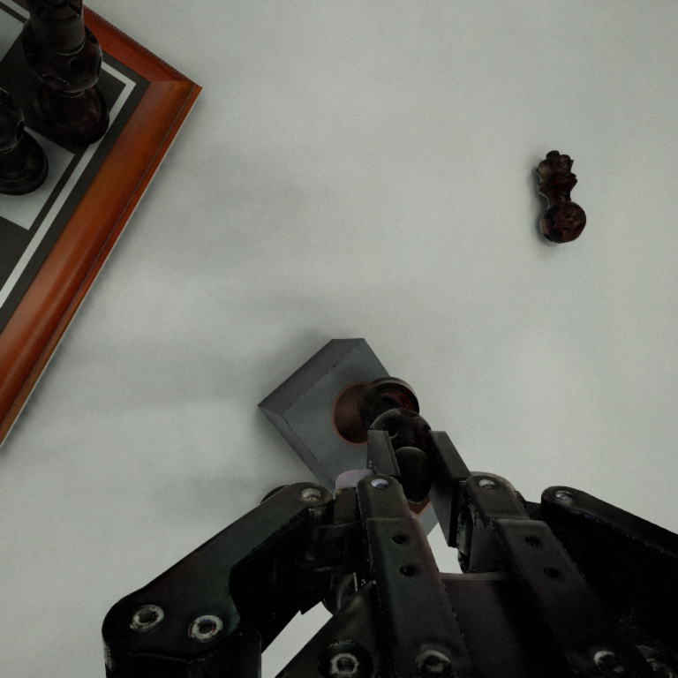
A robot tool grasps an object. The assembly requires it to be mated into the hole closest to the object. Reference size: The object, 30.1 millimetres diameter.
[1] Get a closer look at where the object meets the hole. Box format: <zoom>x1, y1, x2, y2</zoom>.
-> <zoom>310, 270, 640, 600</zoom>
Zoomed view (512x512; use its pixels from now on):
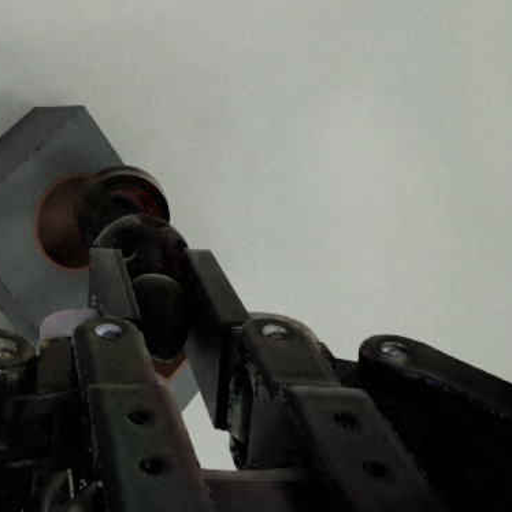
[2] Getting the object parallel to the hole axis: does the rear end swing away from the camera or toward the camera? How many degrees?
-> away, 22°
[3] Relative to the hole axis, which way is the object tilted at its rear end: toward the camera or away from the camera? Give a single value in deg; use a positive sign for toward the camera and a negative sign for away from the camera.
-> 22
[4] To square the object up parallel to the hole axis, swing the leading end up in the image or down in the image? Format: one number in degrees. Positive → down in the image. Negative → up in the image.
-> 17
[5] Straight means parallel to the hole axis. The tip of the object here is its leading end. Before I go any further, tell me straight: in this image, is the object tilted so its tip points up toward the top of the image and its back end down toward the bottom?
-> Yes
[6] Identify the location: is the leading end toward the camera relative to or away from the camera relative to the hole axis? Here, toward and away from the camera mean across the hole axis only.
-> away
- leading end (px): (120, 209)
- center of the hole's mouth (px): (78, 222)
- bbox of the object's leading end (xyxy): [73, 164, 166, 254]
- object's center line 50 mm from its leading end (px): (145, 272)
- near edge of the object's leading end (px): (76, 193)
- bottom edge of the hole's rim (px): (67, 267)
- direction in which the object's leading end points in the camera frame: [-0.02, -0.17, 0.99]
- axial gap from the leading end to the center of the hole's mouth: 18.2 mm
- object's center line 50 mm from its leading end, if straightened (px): (225, 232)
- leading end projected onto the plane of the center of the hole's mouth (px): (91, 203)
